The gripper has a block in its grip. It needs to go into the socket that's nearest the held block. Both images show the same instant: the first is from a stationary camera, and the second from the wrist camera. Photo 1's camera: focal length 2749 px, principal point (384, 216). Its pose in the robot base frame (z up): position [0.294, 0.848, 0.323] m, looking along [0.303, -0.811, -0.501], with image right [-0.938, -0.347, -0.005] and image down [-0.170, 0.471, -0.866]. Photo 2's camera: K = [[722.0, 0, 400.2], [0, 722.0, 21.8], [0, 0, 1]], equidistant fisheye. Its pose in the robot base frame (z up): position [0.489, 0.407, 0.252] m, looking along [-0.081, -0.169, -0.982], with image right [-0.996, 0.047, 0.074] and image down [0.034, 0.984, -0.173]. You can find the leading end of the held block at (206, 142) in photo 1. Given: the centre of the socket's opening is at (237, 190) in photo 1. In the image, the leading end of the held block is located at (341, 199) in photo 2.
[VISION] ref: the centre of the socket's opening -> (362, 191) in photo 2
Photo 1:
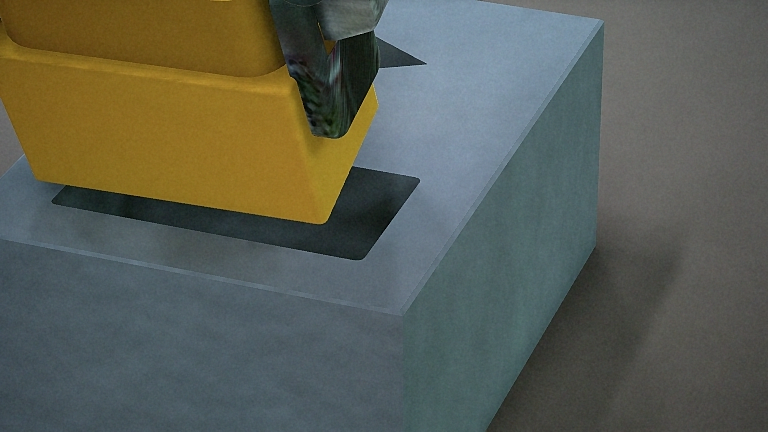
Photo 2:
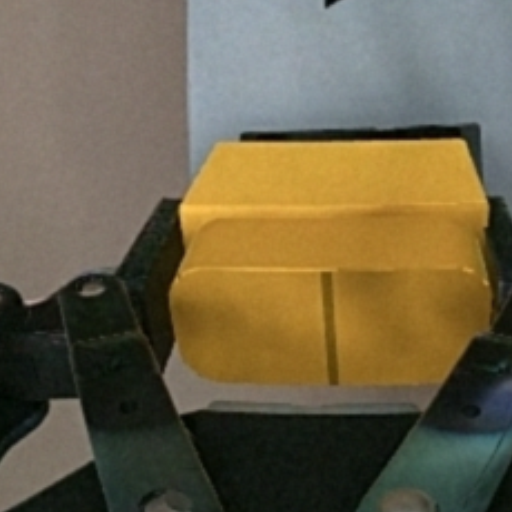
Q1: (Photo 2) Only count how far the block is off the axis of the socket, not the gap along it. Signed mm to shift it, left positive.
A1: -5.5 mm

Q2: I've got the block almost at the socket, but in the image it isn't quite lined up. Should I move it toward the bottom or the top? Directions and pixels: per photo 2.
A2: top

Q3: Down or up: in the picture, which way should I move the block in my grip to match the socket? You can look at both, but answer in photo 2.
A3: up

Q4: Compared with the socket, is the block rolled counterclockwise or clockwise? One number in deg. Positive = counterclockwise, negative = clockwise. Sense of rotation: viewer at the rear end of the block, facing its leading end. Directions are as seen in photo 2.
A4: -1

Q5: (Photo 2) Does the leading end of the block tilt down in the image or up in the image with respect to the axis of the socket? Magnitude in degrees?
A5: up, 22°

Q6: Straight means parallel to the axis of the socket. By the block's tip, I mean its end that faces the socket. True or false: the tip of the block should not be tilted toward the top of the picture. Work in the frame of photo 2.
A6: True

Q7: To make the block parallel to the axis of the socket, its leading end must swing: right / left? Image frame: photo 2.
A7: left

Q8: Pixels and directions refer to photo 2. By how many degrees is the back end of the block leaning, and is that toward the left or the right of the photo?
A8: 2°, toward the left.
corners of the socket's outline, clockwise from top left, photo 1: (122, 125), (422, 178), (361, 261), (48, 203)
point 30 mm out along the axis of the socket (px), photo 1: (231, 53)
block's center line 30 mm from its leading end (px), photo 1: (169, 35)
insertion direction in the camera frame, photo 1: [0.01, 0.87, 0.50]
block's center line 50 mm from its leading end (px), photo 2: (331, 310)
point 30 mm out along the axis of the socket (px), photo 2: (365, 199)
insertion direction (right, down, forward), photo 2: [-0.07, 0.17, 0.98]
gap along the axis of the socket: 10.4 mm
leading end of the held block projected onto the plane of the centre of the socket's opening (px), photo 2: (342, 196)
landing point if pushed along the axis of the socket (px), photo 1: (208, 188)

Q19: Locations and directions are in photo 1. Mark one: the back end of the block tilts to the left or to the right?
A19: left

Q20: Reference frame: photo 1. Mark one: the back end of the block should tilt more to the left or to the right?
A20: right
